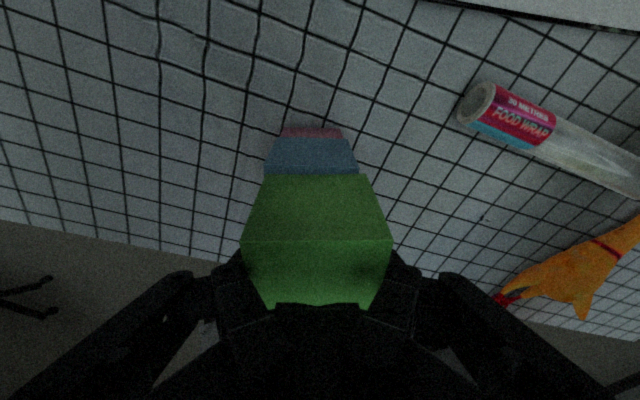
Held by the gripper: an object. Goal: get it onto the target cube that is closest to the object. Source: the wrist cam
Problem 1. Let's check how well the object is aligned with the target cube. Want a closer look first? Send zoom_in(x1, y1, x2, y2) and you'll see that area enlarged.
zoom_in(220, 150, 410, 340)
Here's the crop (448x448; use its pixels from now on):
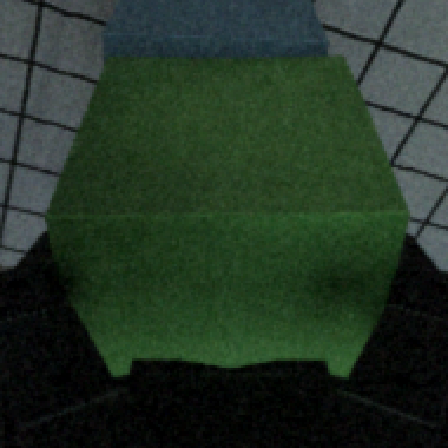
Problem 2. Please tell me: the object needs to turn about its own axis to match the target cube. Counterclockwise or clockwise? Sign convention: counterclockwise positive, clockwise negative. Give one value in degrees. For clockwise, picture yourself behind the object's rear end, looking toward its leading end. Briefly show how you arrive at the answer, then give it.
Across its leading end, its midline runs from (119, 148) to (333, 146)
Matched to the target cube, that would run from (119, 145) to (332, 149)
So it's rolled about 2° counterclockwise
So: -2
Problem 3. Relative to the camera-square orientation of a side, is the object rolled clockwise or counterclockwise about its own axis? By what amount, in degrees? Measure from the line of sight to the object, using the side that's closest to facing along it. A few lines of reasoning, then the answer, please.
Across its leading end, its midline runs from (119, 148) to (333, 146)
Square to the camera, that would run from (119, 149) to (333, 145)
So it's rolled about 1° clockwise
So: 1° clockwise
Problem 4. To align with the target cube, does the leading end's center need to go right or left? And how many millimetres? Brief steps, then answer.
Leading end at (226, 147), target cube at (212, 136)
Gap along the axis ≈ 2.1 mm
Pushed straight on, it lands at (226, 144)
Its miss has a component of 14.1 px right
Scale that way ≈ 2.93 px/mm
Offset = 14.1 / 2.93 = 4.8 mm
So: 4.8 mm left
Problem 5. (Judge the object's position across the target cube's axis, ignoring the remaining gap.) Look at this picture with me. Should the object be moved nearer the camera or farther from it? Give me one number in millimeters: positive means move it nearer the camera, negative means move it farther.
+3.2 mm
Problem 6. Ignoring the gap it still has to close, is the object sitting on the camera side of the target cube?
No
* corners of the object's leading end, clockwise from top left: (106, 54), (344, 53), (323, 222), (130, 225)
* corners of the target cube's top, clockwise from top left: (97, 33), (331, 40), (305, 218), (115, 214)
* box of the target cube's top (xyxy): [97, 33, 331, 218]
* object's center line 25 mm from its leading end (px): (227, 196)
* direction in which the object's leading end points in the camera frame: [-0.02, -0.54, 0.84]
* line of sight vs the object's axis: 36°
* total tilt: 1°
